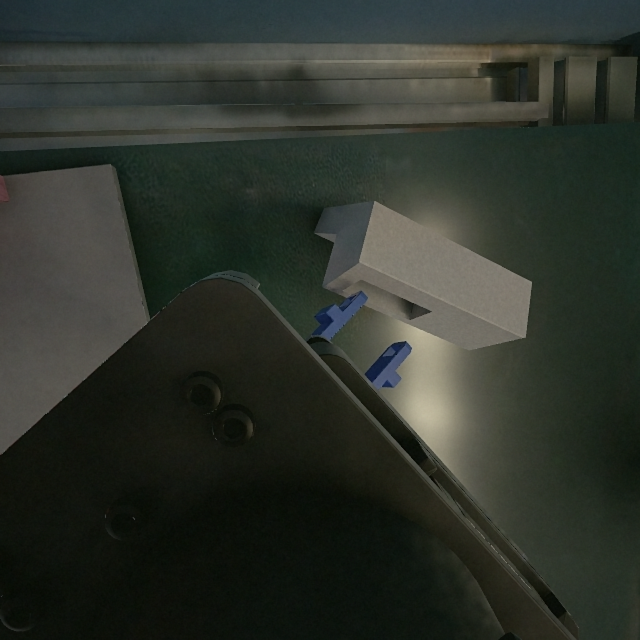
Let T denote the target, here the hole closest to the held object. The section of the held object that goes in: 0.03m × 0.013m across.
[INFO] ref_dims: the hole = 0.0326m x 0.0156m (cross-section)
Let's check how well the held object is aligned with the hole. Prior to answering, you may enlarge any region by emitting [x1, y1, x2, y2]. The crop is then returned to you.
[290, 220, 480, 410]
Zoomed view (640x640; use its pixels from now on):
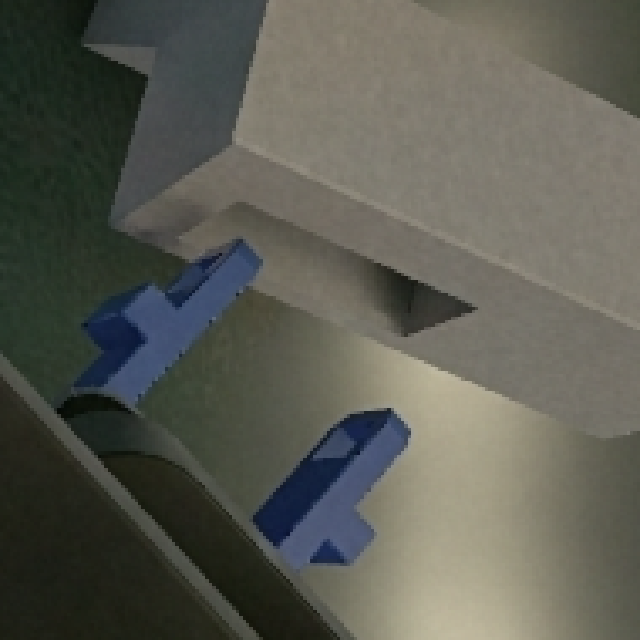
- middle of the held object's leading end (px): x=309, y=339
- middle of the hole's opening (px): x=326, y=273
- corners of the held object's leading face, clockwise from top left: x=203, y=251, x=246, y=233, x=418, y=430, x=367, y=436
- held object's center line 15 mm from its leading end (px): x=226, y=429
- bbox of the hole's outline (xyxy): [175, 199, 480, 337]
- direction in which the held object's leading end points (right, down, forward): [0.66, -0.67, 0.33]
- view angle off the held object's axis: 65 degrees
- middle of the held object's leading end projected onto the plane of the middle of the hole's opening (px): x=324, y=273
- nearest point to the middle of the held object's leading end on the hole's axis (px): x=311, y=339
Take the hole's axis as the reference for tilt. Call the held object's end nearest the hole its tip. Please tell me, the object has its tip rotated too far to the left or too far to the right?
Too far to the right.
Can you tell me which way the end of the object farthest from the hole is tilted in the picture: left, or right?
Left
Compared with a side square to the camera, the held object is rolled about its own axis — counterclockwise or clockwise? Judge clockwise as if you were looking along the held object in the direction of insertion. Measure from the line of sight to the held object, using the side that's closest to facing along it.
clockwise
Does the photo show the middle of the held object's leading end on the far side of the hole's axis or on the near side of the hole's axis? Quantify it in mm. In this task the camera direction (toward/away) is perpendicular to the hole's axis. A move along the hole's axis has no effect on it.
0.0 mm
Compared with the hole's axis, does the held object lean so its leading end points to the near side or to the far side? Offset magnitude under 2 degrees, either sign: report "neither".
far side
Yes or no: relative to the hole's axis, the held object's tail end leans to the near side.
yes
